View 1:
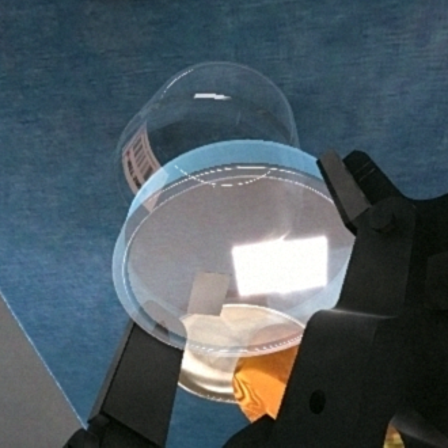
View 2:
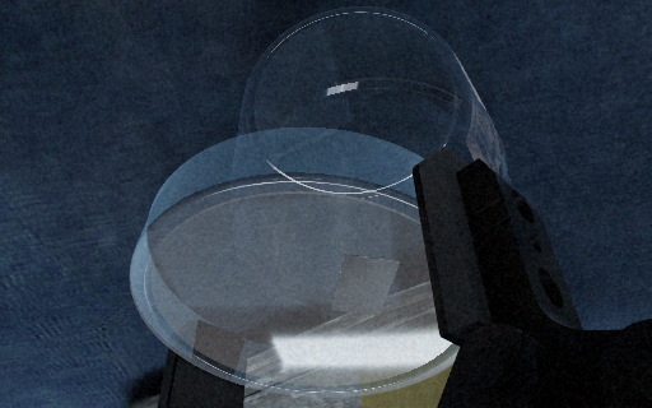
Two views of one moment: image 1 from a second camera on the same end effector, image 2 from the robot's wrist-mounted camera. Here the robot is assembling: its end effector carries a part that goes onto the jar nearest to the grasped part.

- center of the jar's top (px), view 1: (204, 202)
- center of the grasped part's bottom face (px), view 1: (243, 242)
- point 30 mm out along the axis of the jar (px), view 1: (187, 264)
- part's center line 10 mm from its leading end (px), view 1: (245, 264)
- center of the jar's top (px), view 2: (374, 234)
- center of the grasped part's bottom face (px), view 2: (314, 264)
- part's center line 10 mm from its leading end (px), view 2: (311, 297)
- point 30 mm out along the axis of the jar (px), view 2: (389, 322)
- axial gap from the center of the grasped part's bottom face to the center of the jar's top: 14.7 mm
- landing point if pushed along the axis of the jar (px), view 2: (312, 224)
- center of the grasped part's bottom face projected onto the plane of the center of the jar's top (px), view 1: (246, 214)
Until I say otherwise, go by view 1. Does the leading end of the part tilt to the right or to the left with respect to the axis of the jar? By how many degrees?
5.5° left
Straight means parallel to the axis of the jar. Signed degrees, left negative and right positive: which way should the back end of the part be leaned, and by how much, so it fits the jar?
-5.5°
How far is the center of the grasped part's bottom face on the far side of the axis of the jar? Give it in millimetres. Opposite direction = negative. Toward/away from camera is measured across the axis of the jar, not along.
+2.8
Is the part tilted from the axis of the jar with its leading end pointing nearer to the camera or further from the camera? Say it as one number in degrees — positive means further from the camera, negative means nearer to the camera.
+3.0
